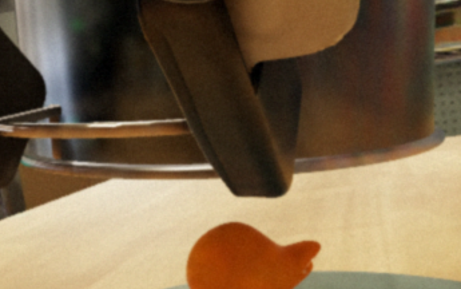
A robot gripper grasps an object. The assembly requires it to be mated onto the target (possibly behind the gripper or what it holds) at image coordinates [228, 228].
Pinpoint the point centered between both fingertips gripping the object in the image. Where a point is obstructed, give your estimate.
[136, 143]
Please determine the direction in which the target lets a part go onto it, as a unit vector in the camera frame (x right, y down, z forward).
[0.14, 0.98, 0.14]
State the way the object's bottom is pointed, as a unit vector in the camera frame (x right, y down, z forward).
[0.04, 0.98, 0.19]
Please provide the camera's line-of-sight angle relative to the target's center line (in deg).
78°
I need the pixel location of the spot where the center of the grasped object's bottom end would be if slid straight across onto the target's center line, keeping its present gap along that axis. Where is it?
[215, 144]
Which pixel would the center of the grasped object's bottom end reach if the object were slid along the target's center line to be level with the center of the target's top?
[249, 224]
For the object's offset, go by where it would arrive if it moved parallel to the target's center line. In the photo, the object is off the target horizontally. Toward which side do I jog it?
The left side
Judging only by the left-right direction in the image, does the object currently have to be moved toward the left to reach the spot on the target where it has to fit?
Yes
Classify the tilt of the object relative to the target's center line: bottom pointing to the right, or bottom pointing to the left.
left
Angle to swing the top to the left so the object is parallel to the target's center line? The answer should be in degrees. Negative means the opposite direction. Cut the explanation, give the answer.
5
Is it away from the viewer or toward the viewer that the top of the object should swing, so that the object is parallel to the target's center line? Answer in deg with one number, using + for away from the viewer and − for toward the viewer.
3
